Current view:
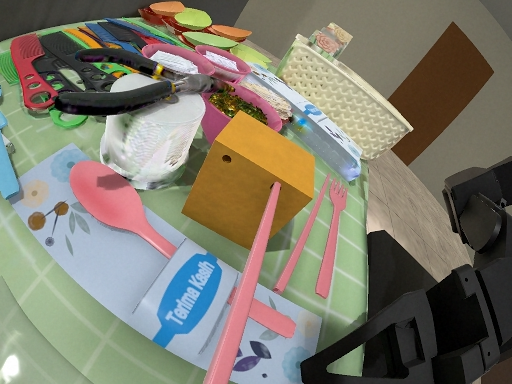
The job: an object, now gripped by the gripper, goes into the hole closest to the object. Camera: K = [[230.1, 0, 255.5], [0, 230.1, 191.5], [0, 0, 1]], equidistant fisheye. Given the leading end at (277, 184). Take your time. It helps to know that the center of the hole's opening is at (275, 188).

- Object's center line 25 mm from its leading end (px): (266, 220)
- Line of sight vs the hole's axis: 39°
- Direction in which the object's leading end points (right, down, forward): [0.24, -0.61, 0.76]
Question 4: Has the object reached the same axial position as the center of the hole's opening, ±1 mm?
Yes
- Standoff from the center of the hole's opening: 0.3 mm
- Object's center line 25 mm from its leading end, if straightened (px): (268, 221)
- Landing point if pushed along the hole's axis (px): (277, 184)
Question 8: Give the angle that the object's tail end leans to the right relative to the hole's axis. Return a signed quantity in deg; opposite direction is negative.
-1
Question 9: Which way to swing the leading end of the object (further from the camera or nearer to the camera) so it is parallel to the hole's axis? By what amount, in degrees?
0°
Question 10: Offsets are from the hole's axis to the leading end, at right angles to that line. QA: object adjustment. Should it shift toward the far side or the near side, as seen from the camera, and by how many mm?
Far side, 2.6 mm
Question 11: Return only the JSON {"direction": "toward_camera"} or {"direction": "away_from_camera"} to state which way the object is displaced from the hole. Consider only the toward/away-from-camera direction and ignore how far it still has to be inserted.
{"direction": "toward_camera"}
